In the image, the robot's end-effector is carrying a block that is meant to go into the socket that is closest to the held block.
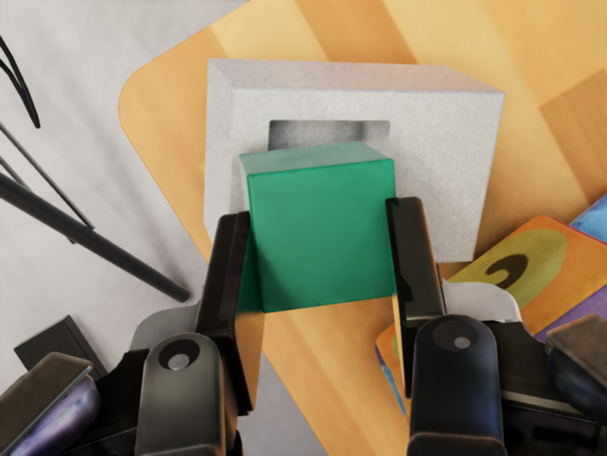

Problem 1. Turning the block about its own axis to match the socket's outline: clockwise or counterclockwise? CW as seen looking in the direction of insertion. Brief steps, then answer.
Across its leading end, its midline runs from (245, 213) to (365, 199)
Matched to the socket, that would run from (244, 205) to (365, 207)
So it's rolled about 8° counterclockwise
Answer: clockwise

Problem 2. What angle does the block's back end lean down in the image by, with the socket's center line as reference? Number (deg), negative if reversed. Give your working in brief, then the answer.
Leading end at (306, 206)
20 mm back along its center line: (319, 226)
If it were straight, that would be at (331, 241)
The difference has a component of 15.8 px up in the image
At about 4.2 px/mm, that's 15.8 / 4.2 = 3.8 mm
Its back end leans asin(3.8 / 20) = 11° that way, so its leading end points down in the image
Answer: -11

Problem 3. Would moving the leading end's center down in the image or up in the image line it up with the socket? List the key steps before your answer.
Leading end at (306, 206), socket at (326, 179)
Gap along the axis ≈ 5.5 mm
Pushed straight in, it lands at (299, 198)
Its miss has a component of 15.9 px down in the image
Scale that way ≈ 3.74 px/mm
Offset = 15.9 / 3.74 = 4.3 mm
Answer: up

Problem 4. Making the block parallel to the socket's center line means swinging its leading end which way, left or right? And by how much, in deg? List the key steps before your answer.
Leading end at (306, 206)
20 mm back along its center line: (319, 226)
If it were straight, that would be at (331, 241)
The difference has a component of 12.3 px left
At about 4.45 px/mm, that's 12.3 / 4.45 = 2.8 mm
Its back end leans asin(2.8 / 20) = 8° that way, so its leading end points right
Answer: left, 8 deg
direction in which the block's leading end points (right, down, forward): [-0.14, -0.24, 0.96]
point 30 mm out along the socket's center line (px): (369, 228)
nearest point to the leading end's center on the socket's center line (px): (333, 187)
